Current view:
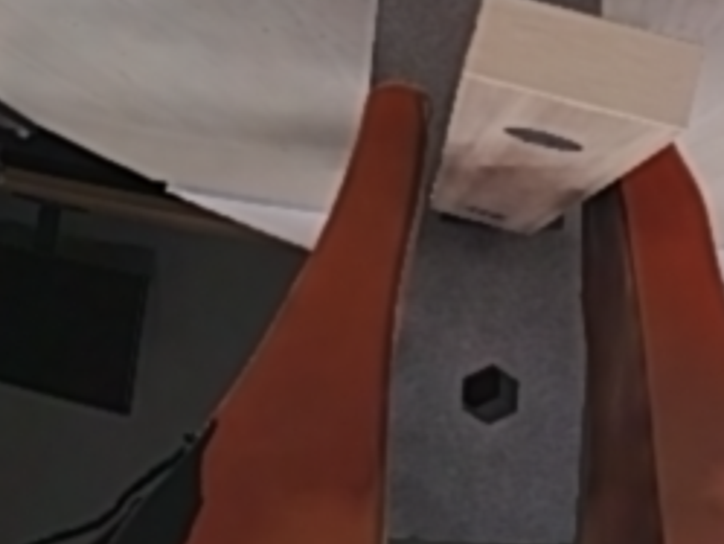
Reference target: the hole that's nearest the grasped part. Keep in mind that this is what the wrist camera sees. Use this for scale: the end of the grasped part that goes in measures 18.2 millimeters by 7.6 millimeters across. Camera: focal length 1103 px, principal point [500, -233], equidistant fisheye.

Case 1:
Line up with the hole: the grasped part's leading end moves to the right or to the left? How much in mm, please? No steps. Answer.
Right, 3.7 mm
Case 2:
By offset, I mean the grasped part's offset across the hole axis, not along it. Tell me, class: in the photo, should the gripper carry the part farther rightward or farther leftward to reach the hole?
It should carry it farther rightward.
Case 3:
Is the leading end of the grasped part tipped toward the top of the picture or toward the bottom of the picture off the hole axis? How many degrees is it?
Down, 0.5°
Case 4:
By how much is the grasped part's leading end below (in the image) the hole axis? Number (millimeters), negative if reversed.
+1.3
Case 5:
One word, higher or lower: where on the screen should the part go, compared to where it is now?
higher
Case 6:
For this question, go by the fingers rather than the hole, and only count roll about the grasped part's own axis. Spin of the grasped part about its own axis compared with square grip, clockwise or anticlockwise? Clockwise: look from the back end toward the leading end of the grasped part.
Clockwise
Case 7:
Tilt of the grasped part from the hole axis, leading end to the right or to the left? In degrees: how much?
Right, 0.9°
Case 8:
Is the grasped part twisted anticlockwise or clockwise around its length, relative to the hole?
Clockwise
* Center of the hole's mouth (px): [504, 196]
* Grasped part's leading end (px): [484, 201]
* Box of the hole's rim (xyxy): [440, 160, 566, 230]
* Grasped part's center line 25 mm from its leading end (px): [496, 185]
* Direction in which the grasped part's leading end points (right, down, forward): [-0.08, 0.47, 0.88]
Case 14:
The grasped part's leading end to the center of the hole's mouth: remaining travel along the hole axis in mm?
Can't tell exactly from nearly end-on: roughly 0 to 16 mm. A look from the side would settle it.
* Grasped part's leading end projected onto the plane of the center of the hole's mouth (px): [483, 203]
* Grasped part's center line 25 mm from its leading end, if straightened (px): [498, 187]
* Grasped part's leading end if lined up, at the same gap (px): [506, 194]
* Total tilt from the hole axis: 1.0°
